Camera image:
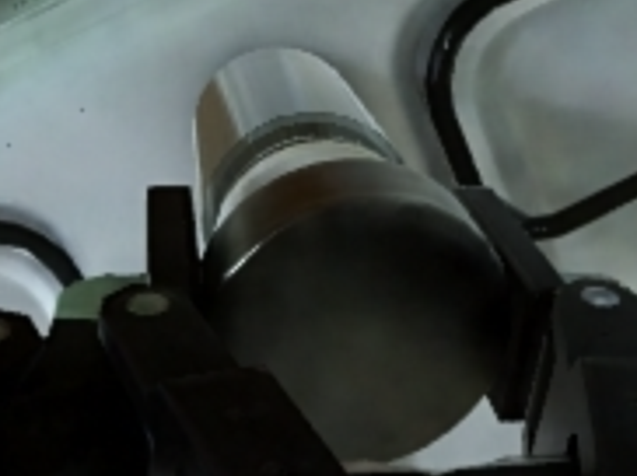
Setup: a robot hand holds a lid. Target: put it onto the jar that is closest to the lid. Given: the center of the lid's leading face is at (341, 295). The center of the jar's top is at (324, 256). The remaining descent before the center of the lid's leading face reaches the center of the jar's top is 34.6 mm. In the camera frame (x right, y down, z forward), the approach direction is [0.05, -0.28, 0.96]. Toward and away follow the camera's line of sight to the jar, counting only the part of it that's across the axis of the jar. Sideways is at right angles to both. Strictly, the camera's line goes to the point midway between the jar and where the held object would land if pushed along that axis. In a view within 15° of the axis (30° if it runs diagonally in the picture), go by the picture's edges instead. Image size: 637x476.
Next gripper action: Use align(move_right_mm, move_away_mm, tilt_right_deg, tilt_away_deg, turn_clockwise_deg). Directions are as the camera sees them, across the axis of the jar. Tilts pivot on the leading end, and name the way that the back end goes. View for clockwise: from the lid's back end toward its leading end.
align(-0.3, 7.7, -1, -7, 0)
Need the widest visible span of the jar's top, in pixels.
219
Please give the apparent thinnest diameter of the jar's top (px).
201
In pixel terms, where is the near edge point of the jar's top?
(287, 156)
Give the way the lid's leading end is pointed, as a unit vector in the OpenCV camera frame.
[-0.01, -0.38, 0.92]
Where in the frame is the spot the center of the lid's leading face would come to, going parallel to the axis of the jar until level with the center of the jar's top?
(312, 217)
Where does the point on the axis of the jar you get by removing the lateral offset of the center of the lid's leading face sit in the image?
(354, 340)
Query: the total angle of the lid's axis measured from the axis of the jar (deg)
6.9
